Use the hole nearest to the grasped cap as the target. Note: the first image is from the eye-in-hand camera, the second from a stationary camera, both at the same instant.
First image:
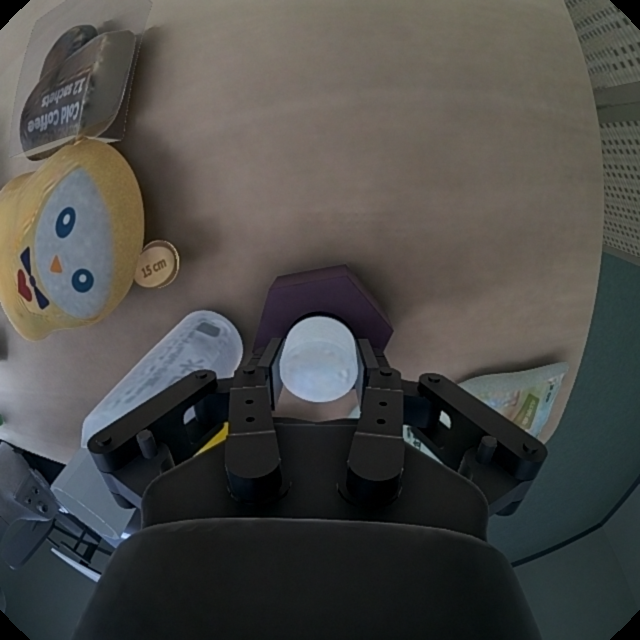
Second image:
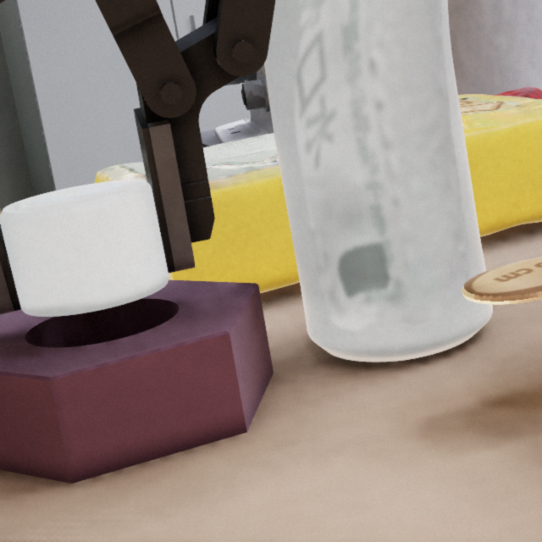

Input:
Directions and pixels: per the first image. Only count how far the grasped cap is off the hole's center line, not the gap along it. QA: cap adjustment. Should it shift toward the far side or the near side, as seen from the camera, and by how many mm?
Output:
Far side, 1.6 mm

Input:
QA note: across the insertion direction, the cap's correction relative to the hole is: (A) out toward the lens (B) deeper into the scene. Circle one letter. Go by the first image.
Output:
B
